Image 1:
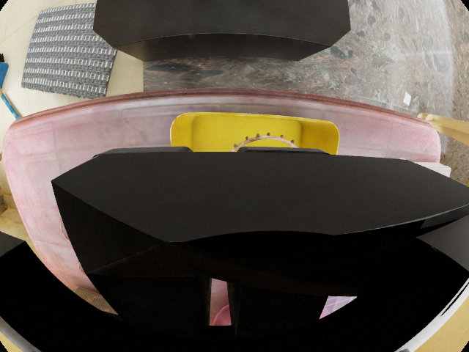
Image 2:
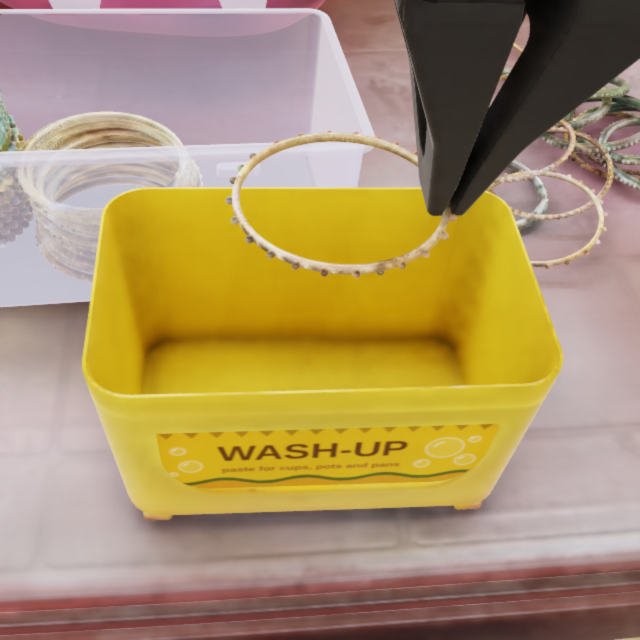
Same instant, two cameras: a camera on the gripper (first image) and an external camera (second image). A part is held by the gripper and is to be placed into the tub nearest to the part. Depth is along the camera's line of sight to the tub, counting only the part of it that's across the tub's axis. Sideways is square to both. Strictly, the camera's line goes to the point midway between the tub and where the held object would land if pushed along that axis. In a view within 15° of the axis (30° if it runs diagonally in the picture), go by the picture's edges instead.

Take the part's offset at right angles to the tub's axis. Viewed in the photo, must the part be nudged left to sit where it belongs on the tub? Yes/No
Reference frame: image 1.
No
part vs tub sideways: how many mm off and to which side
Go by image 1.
1 mm, left
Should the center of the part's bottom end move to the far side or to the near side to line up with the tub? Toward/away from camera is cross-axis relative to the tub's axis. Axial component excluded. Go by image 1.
far side
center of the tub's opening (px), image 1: (259, 171)
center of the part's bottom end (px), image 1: (264, 183)
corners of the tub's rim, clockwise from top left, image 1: (172, 114), (340, 124), (322, 215), (178, 217)
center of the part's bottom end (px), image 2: (341, 201)
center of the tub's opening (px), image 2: (318, 279)
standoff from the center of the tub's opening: 32 mm
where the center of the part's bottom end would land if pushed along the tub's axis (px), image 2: (333, 291)
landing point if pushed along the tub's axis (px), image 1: (255, 165)
